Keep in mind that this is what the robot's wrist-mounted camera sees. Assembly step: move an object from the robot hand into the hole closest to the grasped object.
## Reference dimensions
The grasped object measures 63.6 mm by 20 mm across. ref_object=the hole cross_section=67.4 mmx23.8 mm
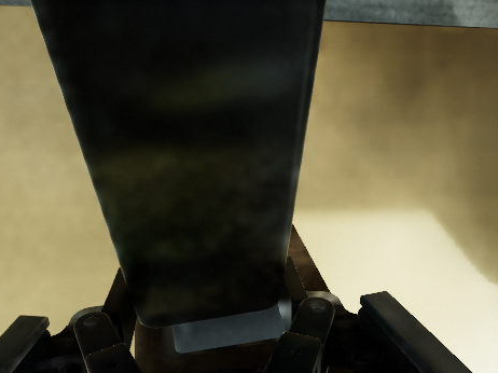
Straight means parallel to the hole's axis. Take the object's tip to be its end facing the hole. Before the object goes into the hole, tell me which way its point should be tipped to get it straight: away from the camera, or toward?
Toward

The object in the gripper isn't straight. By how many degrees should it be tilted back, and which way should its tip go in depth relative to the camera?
13°, tip toward the camera

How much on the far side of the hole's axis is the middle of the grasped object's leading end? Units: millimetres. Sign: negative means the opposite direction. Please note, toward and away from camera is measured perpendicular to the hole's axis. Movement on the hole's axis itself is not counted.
7

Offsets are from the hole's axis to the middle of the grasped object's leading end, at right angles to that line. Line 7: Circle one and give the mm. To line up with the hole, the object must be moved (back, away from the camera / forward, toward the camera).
Forward, toward the camera, 7 mm

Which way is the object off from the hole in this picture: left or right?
left

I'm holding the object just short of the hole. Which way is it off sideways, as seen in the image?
Left.

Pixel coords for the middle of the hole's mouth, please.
[245, 322]

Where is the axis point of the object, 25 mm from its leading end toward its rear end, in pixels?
[205, 272]

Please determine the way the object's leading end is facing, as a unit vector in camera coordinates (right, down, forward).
[0.00, 0.61, 0.79]

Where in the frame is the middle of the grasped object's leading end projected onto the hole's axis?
[245, 312]

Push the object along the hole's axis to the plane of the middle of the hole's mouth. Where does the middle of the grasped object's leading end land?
[209, 313]

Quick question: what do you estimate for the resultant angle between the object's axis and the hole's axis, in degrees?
13
